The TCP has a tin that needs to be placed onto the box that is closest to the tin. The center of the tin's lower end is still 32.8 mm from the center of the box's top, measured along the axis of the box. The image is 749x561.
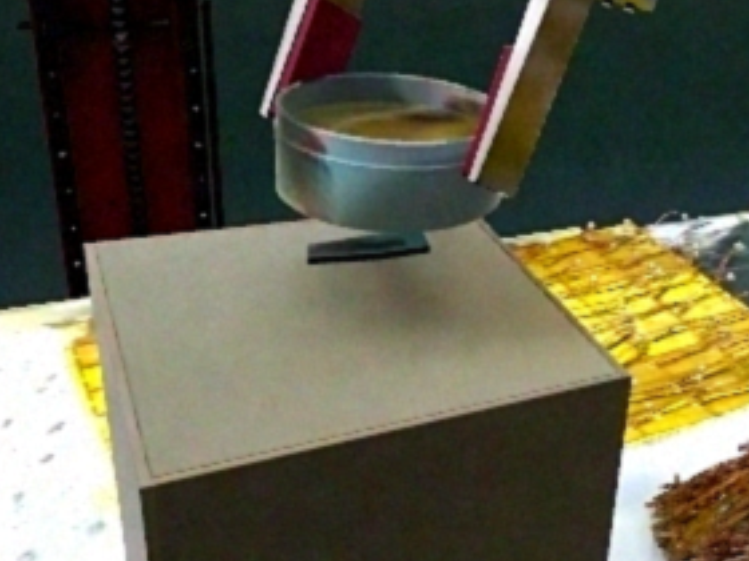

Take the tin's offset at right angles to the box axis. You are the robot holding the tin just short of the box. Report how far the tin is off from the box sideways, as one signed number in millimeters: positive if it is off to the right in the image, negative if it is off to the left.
+13.8 mm
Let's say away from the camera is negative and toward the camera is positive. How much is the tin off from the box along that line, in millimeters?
-18.7 mm
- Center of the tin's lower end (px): (392, 190)
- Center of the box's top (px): (347, 306)
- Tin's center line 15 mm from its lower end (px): (394, 147)
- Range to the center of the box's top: 33.7 cm
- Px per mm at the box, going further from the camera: 1.5
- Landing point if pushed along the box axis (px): (391, 278)
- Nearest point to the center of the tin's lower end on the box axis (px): (346, 213)
